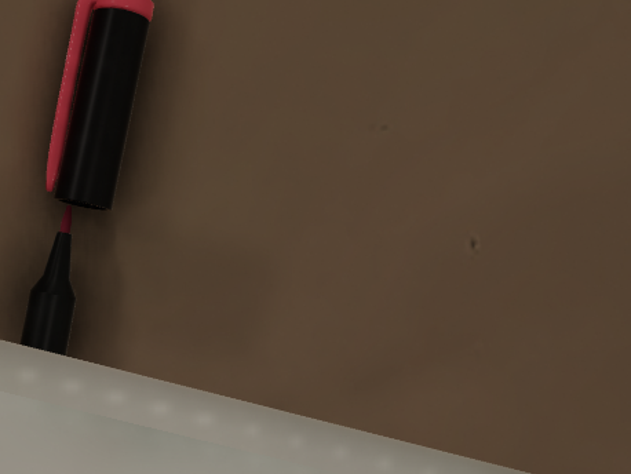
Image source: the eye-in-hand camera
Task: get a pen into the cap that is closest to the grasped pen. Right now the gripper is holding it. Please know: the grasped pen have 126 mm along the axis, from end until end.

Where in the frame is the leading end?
(69, 204)

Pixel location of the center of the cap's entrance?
(82, 204)

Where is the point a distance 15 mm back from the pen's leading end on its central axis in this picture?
(54, 289)

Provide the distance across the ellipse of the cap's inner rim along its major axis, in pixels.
49 px

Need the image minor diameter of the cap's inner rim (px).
4 px

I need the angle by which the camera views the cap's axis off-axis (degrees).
85°

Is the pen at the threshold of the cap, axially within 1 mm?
yes

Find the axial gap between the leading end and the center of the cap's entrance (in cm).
0.1 cm

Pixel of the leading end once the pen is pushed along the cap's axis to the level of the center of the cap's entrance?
(70, 201)

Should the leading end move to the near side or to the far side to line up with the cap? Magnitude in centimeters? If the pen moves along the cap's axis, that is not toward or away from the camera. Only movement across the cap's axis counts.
Unclear from this view: somewhere between 0.1 cm to the near side and 1.2 cm to the far side. A closer look or another angle would help.

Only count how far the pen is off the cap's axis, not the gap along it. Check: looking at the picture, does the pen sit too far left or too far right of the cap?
Too far left

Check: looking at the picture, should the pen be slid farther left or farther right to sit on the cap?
Farther right

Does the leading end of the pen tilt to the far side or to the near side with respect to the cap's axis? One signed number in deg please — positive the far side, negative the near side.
0
